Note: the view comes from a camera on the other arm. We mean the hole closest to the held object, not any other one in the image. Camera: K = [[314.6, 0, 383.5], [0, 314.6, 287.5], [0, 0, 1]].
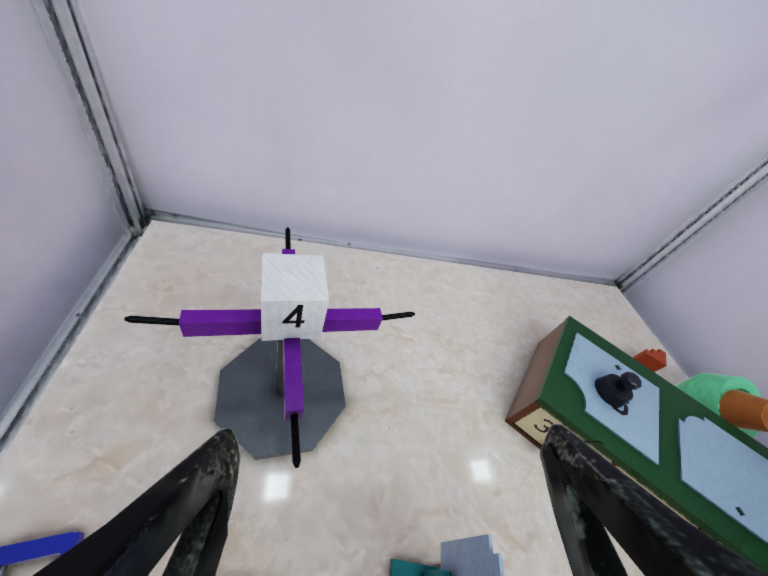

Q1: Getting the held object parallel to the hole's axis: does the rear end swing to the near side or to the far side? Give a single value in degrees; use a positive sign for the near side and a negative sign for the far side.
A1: -8
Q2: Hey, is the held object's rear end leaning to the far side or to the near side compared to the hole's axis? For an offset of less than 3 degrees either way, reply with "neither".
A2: near side
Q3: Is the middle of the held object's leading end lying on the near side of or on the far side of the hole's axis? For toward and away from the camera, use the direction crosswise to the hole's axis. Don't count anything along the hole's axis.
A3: near side
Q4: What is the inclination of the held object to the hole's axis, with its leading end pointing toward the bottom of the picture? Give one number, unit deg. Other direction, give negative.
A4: -2
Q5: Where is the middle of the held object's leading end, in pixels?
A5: (736, 408)
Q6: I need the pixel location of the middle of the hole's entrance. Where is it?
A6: (742, 408)
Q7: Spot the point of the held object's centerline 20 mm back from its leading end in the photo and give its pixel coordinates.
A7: (750, 411)
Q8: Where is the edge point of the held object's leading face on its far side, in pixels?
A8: (753, 412)
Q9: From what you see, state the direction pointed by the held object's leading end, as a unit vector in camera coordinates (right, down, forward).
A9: [-0.08, 0.11, 0.99]
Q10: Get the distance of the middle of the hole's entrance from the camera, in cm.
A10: 86.0 cm
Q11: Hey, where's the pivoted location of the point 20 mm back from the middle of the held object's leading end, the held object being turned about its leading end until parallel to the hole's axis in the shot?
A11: (751, 411)
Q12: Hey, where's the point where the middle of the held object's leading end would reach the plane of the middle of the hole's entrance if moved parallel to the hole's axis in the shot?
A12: (732, 408)
